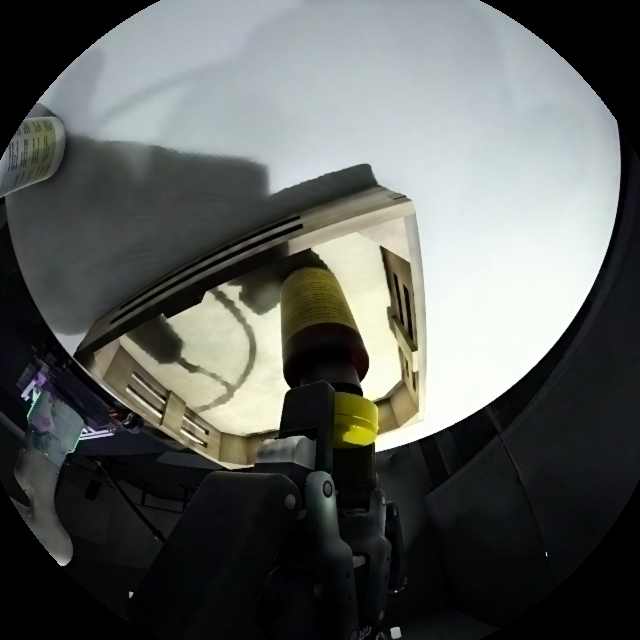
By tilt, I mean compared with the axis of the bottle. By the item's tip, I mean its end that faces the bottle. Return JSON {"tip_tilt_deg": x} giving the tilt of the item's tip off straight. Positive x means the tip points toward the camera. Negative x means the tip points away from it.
{"tip_tilt_deg": 5}

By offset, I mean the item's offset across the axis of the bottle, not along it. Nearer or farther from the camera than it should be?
nearer

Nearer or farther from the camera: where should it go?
farther

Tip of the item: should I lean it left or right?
Left.

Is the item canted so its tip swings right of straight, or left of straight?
Right
